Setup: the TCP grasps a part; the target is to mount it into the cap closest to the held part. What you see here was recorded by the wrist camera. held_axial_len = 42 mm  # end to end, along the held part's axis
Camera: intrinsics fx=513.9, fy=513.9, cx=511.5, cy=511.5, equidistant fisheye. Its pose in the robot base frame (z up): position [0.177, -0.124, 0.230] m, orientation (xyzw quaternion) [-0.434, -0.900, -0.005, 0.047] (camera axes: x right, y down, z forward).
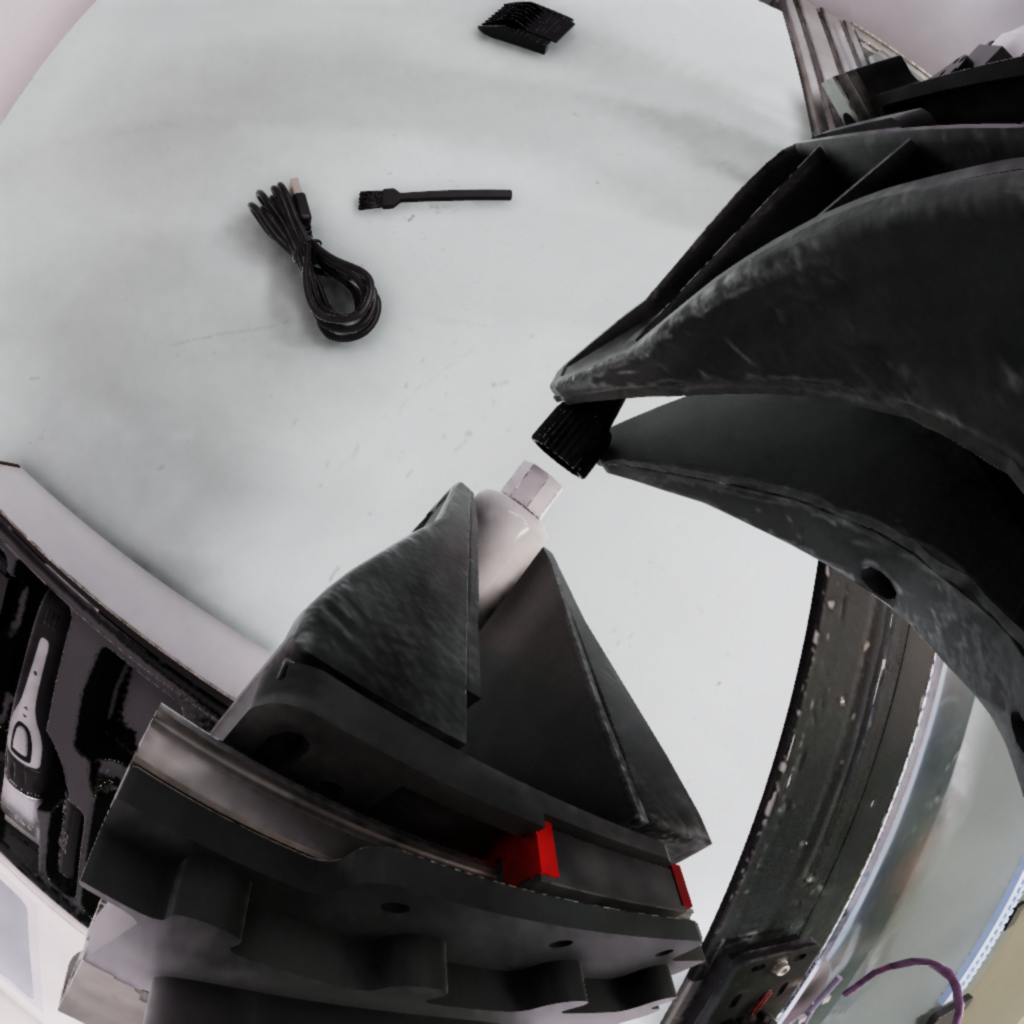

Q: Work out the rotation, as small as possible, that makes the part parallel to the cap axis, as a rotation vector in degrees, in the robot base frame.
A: [0, 7, -1]
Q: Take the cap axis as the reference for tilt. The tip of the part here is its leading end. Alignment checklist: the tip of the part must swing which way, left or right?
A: right
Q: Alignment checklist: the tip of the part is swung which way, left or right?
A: left
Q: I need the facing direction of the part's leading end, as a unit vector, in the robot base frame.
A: [-1.00, -0.03, -0.01]
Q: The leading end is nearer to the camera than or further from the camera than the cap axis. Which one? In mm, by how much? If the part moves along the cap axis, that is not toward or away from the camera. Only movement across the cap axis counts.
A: Hard to tell from this view: probably between 0.0 mm and 10.0 mm further. A closer look or another angle would help.
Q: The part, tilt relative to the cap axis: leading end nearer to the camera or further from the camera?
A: Further
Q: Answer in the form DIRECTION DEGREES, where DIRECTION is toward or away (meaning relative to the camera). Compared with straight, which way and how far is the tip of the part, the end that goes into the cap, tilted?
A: away 7
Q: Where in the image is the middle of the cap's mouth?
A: (557, 458)
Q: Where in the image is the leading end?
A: (543, 475)
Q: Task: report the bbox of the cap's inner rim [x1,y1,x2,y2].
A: [534, 440, 579, 476]
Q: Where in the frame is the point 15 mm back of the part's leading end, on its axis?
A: (506, 525)
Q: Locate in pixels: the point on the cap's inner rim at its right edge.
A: (579, 476)
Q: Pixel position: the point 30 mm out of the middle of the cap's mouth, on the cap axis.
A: (477, 558)
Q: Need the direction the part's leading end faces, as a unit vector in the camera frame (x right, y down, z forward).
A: [0.60, -0.80, 0.09]
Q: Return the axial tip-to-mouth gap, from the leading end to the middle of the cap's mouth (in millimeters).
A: 4.9
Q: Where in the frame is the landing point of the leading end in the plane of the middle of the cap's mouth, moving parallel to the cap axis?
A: (555, 459)
